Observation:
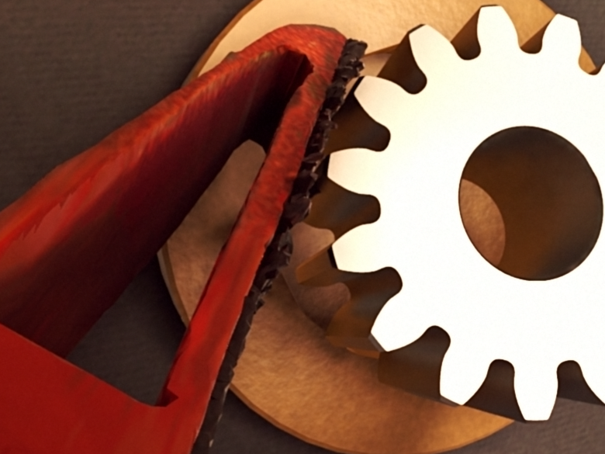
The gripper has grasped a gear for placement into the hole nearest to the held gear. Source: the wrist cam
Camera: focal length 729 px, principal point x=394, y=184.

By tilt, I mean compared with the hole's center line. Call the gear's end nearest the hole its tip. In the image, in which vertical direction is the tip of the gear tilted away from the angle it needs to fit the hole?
Down
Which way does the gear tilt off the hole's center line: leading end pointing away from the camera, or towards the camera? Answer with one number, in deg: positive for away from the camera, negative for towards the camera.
+8.3
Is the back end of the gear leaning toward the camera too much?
Yes
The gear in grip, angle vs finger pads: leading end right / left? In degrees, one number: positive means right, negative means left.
-0.1
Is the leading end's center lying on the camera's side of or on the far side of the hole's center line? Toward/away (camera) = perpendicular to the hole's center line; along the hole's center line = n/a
Camera's side
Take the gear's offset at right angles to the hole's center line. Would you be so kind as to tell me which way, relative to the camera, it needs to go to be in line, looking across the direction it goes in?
Away from the camera
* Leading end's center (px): x=450, y=233
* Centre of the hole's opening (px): x=425, y=203
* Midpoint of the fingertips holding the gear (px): x=494, y=188
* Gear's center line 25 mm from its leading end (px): x=531, y=202
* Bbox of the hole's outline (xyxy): [267, 42, 559, 365]
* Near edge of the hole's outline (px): x=267, y=181
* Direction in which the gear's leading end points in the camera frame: [-0.25, 0.19, 0.95]
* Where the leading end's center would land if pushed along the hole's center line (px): x=414, y=227
